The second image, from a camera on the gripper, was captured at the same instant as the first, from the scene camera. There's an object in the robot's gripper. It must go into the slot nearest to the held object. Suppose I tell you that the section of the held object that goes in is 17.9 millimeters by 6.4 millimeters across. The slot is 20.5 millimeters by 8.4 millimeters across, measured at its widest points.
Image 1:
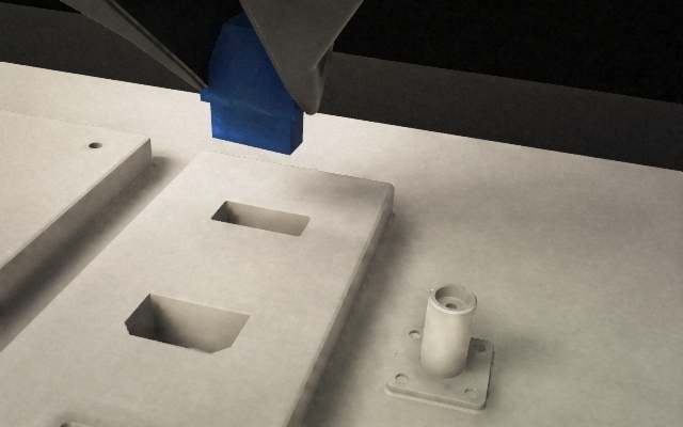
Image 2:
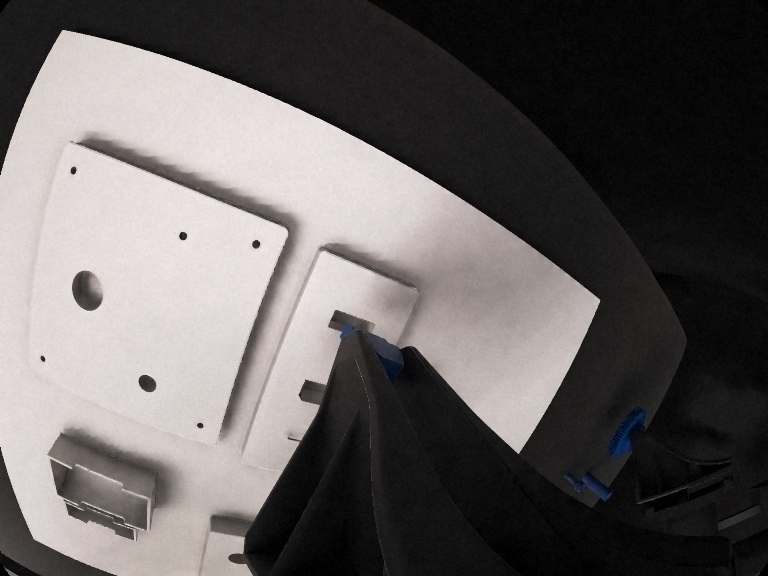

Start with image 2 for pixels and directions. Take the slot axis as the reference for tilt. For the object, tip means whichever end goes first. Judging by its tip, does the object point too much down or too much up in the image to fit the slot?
up

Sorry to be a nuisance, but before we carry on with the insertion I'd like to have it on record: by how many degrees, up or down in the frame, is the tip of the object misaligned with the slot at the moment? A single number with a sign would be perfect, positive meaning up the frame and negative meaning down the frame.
+2°

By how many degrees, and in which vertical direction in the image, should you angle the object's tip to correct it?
2° down

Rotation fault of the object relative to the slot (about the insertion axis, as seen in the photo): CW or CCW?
CW

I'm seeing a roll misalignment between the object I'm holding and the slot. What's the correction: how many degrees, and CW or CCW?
5° CCW

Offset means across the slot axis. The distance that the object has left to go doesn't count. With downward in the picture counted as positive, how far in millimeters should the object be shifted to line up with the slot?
+2 mm
